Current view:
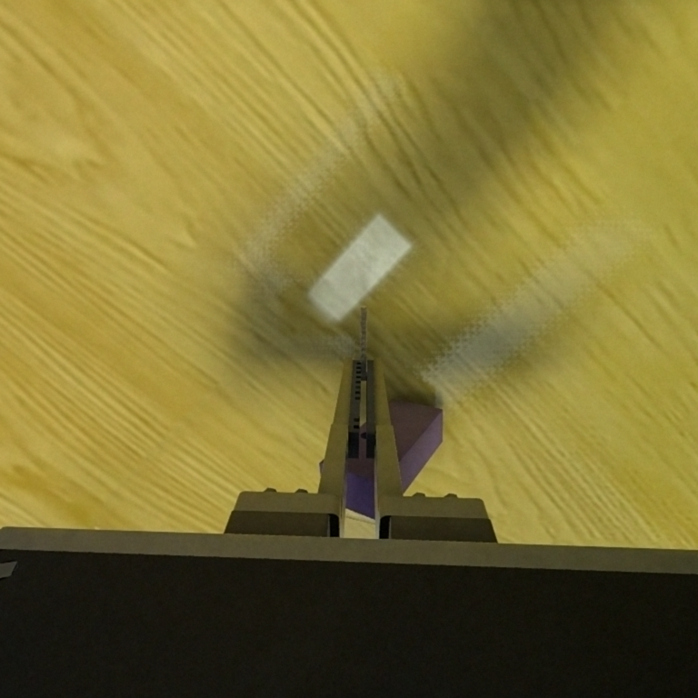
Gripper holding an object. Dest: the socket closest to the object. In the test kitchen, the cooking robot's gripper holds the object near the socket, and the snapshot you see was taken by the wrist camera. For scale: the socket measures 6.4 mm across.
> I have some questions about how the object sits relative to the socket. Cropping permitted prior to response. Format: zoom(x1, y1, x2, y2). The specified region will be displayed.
zoom(310, 300, 470, 460)
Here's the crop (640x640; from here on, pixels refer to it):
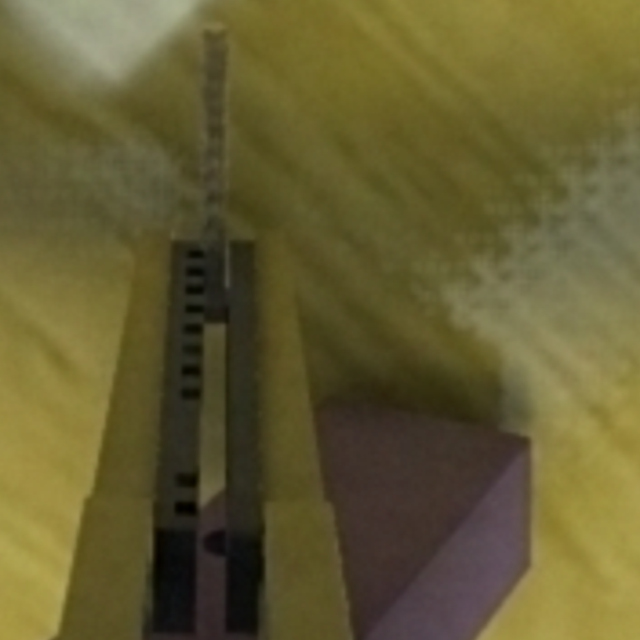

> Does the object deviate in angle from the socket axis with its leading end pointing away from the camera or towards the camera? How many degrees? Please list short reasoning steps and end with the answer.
If it were straight, the object would be seen about 67° from end-on
It's seen about 60° from end-on
Its back end leans 67 - 60 = 7° towards the camera, so its leading end points away from the camera
Answer: 7 degrees away

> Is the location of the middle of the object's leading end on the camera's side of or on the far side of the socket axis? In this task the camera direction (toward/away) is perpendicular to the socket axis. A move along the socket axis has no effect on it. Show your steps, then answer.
Leading end at [211, 317], socket at [227, 542]
Gap along the axis ≈ 28.0 mm
Pushed straight in, it lands at [225, 527]
Its miss has a component of 15.1 px away from the camera
Scale that way ≈ 4.25 px/mm
Offset = 15.1 / 4.25 = 3.6 mm
Answer: Far side

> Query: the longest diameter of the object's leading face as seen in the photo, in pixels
46

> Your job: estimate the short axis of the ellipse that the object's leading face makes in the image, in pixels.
23

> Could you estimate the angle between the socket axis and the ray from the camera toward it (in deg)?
59

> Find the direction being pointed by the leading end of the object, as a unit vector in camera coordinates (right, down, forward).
[0.01, 0.90, 0.43]
